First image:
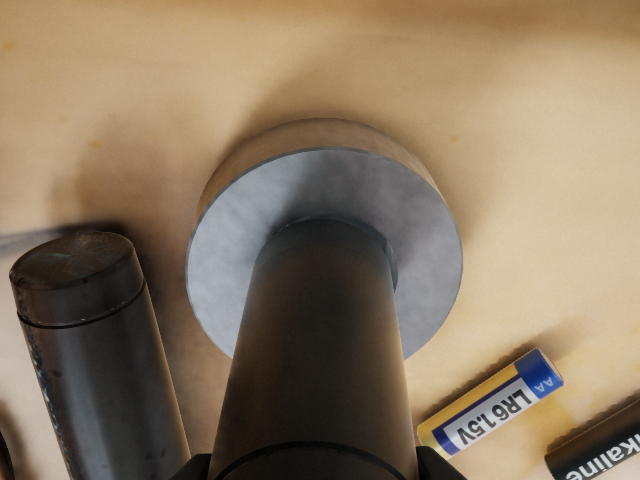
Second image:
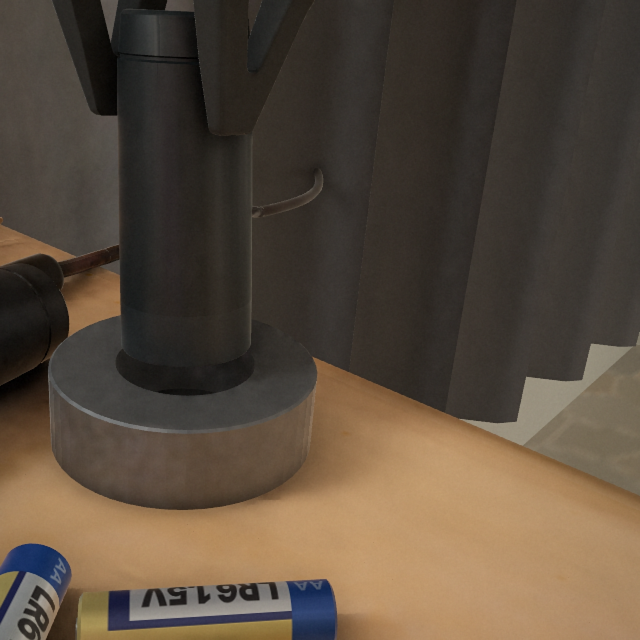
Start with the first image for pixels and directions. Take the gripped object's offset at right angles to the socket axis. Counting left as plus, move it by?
-1.2 mm
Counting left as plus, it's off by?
1.2 mm
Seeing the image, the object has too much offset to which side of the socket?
The left
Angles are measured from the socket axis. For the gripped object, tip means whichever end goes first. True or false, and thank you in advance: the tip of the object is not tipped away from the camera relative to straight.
False
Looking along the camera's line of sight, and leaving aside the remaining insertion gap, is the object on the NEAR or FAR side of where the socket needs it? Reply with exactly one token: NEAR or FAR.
NEAR
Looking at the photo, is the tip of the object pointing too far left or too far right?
It's pointing too far right.
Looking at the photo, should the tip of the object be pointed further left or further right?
It should be pointed further left.
